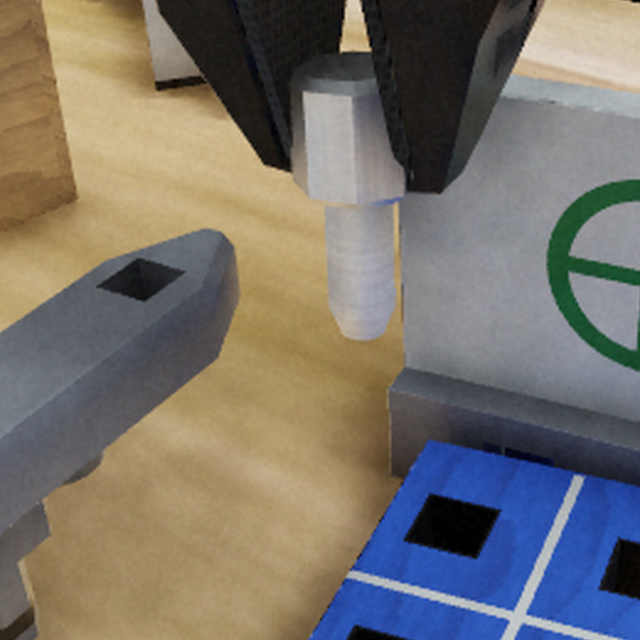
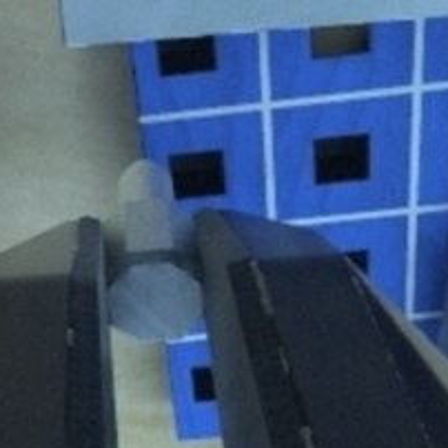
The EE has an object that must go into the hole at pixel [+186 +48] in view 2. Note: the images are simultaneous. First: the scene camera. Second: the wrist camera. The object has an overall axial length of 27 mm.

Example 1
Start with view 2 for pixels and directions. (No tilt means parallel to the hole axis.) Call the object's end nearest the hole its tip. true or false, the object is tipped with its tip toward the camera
false
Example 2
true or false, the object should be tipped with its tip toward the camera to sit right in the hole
true
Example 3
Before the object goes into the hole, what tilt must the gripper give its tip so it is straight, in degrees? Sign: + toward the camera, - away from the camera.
+5°
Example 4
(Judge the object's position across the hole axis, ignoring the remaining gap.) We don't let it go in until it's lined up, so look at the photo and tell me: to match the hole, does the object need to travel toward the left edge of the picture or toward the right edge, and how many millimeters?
Toward the right edge, 8.1 mm
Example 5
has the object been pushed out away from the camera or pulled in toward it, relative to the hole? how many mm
pushed out away from the camera, 3.5 mm
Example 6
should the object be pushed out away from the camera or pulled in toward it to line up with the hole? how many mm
pulled in toward the camera, 3.5 mm
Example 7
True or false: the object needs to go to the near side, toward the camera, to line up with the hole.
True
